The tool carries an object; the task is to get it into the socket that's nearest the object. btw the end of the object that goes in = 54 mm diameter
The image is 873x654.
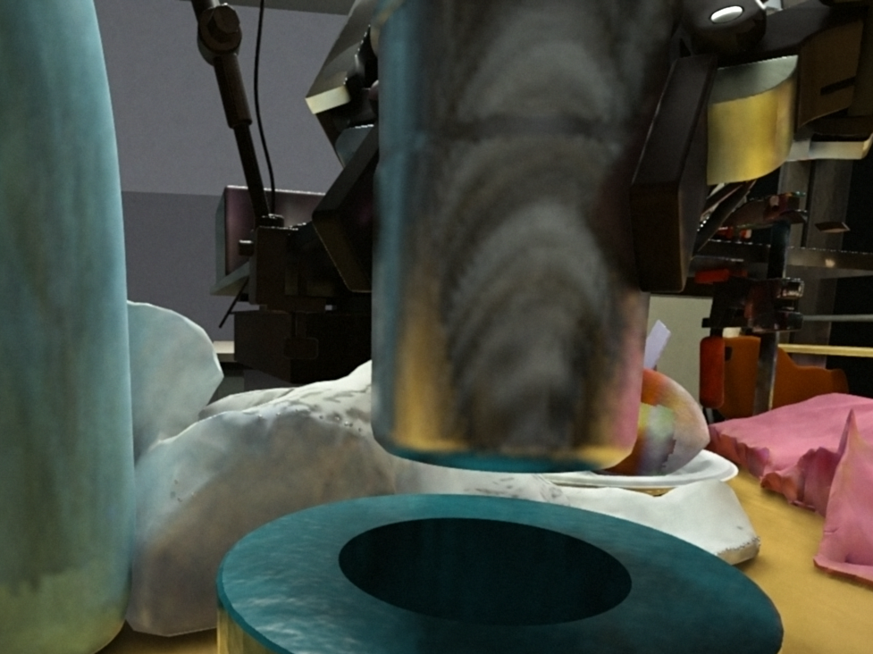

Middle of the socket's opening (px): (479, 560)
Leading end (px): (496, 455)
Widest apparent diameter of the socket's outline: 294 px
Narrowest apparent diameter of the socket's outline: 104 px
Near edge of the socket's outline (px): (474, 623)
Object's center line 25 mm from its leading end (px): (503, 334)
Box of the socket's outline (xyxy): [338, 517, 630, 625]
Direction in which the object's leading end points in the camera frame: [-0.03, 0.99, 0.11]
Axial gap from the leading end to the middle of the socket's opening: 18 mm
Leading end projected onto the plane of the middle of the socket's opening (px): (492, 538)

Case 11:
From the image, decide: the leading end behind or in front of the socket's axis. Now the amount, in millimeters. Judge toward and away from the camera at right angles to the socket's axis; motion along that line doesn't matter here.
Behind, 14 mm

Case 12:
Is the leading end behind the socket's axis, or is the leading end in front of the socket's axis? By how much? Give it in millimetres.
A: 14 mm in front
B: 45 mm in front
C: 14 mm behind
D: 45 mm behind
C

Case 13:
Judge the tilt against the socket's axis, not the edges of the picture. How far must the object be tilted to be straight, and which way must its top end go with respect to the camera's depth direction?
3 degrees, top end toward the camera

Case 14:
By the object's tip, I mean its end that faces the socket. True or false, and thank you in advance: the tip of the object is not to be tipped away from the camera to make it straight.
False
